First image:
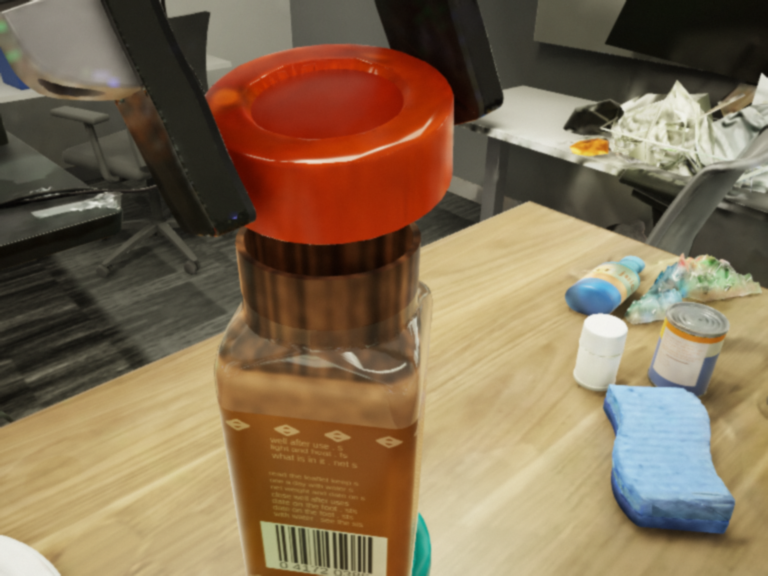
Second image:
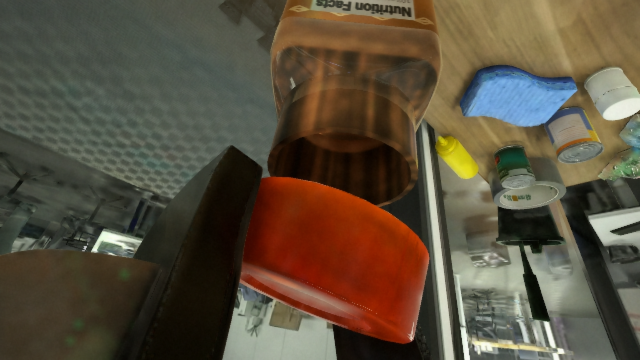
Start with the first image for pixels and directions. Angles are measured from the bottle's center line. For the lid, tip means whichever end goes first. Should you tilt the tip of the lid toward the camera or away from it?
toward
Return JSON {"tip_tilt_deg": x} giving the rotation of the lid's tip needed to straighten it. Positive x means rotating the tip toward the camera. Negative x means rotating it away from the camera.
{"tip_tilt_deg": 13}
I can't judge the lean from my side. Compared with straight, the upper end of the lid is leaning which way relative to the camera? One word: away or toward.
toward
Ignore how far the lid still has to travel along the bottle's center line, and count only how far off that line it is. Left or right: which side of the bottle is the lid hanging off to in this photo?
right
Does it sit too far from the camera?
No.
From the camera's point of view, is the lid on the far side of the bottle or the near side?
The near side
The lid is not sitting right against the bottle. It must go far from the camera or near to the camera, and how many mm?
Far from the camera, by 2.0 mm.
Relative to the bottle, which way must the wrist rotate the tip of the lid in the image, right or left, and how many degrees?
Left, 4 degrees
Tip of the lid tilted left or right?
Right
